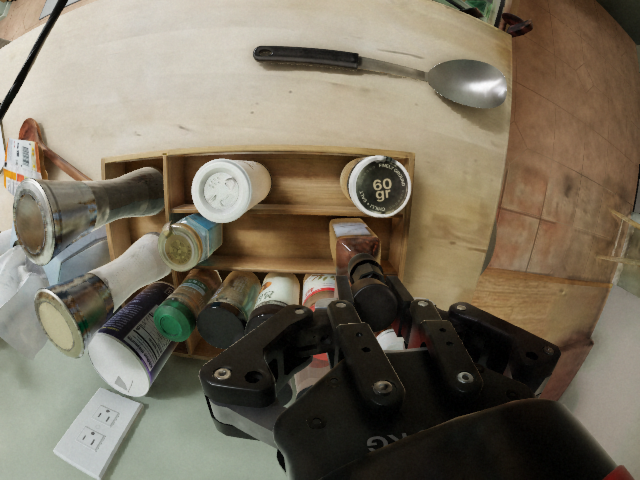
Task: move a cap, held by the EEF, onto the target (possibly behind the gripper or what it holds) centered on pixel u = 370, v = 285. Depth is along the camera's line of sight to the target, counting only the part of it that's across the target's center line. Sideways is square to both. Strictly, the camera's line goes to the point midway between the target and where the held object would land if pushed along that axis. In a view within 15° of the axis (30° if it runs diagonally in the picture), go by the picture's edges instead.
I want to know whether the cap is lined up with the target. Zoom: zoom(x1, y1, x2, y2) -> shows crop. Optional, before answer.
zoom(300, 250, 400, 350)
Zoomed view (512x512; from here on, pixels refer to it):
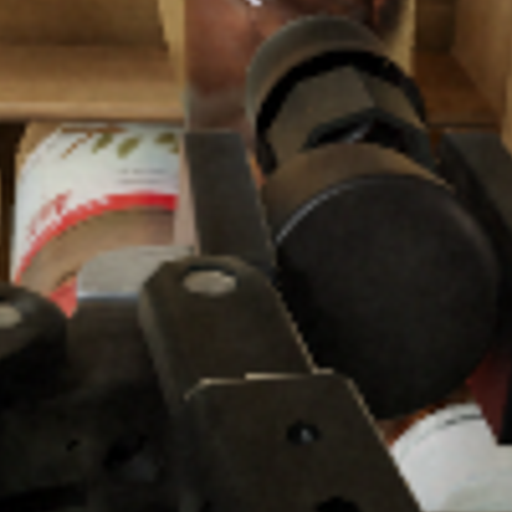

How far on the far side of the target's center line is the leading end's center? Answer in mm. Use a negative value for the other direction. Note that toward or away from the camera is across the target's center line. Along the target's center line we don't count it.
-6.2

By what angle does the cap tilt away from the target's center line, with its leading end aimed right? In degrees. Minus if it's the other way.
-5

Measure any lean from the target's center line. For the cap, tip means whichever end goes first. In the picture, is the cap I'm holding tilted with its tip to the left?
Yes

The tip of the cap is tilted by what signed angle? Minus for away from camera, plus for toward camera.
-12°

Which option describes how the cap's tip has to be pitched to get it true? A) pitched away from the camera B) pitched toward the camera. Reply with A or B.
B
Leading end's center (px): (345, 252)
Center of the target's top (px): (362, 181)
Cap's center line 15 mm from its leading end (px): (372, 288)
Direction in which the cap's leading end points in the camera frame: [-0.03, -0.04, 1.00]
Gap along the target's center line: 26.4 mm
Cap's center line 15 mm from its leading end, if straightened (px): (371, 316)
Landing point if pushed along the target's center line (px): (307, 160)
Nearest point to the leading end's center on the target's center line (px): (407, 274)
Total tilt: 13°
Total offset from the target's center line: 8.3 mm
